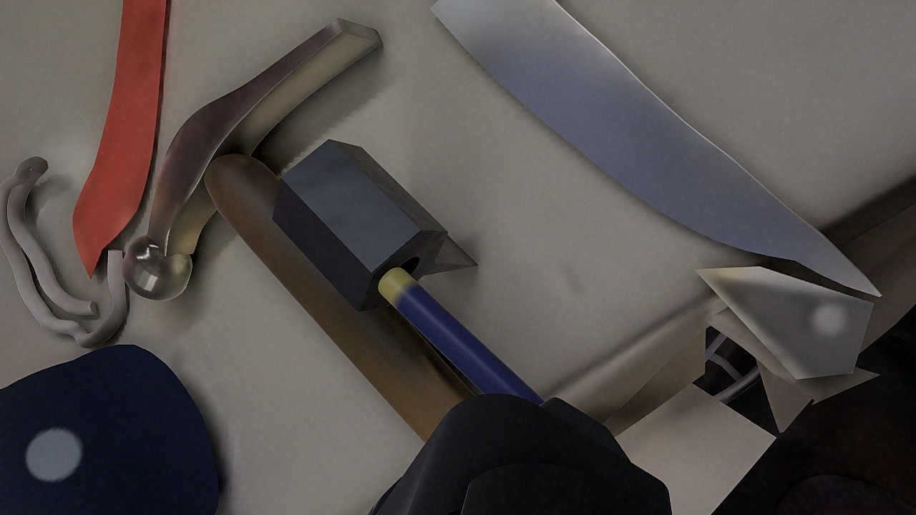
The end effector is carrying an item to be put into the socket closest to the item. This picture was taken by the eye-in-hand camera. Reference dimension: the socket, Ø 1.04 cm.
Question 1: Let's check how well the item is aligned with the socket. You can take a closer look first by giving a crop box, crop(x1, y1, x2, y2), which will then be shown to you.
crop(320, 220, 480, 380)
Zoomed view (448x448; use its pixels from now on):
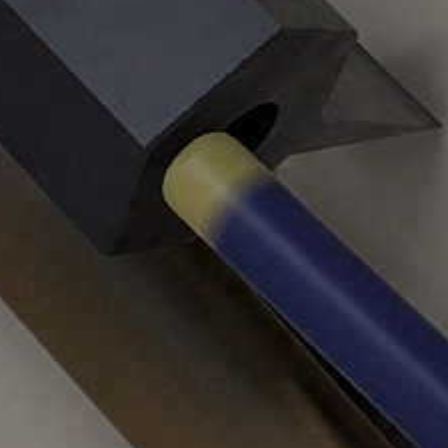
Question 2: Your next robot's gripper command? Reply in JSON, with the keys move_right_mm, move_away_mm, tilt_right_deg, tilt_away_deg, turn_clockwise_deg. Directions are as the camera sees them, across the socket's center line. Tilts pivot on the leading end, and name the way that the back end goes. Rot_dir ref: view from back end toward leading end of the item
{"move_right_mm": 3.9, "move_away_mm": 9.7, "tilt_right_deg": -3, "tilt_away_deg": 5, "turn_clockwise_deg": 0}
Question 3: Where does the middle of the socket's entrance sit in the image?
(236, 144)
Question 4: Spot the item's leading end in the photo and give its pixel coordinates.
(191, 162)
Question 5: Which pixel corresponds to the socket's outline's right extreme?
(277, 104)
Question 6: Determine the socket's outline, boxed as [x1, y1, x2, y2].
[192, 102, 278, 186]
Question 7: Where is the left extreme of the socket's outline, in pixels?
(194, 185)
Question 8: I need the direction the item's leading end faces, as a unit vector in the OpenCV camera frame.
[-0.70, -0.62, 0.37]
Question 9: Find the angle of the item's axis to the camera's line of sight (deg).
65.3
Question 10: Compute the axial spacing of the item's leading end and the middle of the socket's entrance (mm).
1.7
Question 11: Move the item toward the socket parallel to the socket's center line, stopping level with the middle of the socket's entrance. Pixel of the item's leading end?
(179, 148)
